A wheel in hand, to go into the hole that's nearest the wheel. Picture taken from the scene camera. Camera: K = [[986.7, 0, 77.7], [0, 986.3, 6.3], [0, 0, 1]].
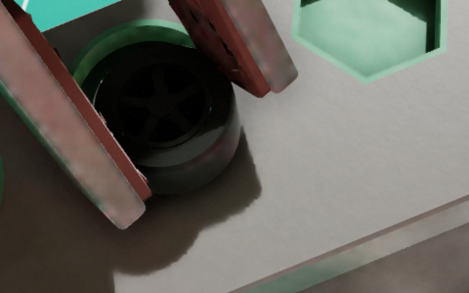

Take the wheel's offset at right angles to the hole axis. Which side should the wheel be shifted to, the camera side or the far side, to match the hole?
The far side, 9.0 mm.

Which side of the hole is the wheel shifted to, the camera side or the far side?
The camera side, 9.0 mm.

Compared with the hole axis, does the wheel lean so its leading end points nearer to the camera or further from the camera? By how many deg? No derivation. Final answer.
Nearer, 6°

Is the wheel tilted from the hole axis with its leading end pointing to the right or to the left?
Right

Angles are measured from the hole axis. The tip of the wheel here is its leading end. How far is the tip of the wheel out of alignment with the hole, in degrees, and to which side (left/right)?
2 degrees, right

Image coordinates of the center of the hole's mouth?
(145, 96)

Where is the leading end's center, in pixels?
(171, 131)

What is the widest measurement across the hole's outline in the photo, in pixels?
157 px

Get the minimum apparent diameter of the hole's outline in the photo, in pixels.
145 px

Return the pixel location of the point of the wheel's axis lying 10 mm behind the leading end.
(162, 105)

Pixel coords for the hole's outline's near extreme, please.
(165, 169)

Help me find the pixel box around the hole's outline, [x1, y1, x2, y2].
[68, 25, 224, 171]

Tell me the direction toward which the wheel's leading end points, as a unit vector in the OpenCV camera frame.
[0.23, 0.53, 0.81]

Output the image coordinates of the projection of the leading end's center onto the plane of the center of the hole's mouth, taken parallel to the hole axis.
(172, 137)

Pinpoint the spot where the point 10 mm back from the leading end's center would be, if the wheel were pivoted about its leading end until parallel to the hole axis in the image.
(166, 111)
